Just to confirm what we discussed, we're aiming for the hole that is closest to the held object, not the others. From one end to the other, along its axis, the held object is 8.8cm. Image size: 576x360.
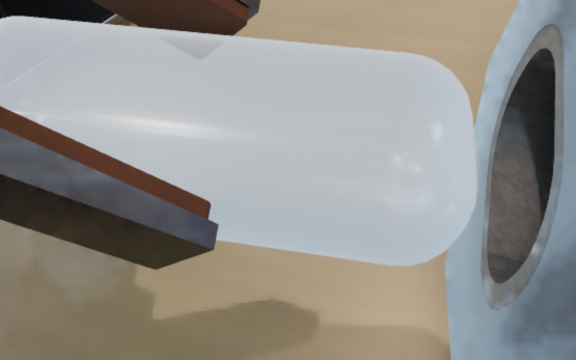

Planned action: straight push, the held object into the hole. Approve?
Not yet. Swing the held object's rear end 6° toward the top of the picture and 4° further from the camera, pivoting on its leading end. Move the held object 1.9 mm toward the top of the picture and 2.6 mm nearer to the camera. Then guide it straight in.
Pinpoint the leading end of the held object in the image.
(469, 165)
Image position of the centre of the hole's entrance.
(518, 163)
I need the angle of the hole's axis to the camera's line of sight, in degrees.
76°
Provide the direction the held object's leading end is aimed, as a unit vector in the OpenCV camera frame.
[0.98, 0.11, -0.16]
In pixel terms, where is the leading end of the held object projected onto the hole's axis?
(475, 154)
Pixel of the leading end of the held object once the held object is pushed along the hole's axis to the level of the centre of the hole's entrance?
(511, 174)
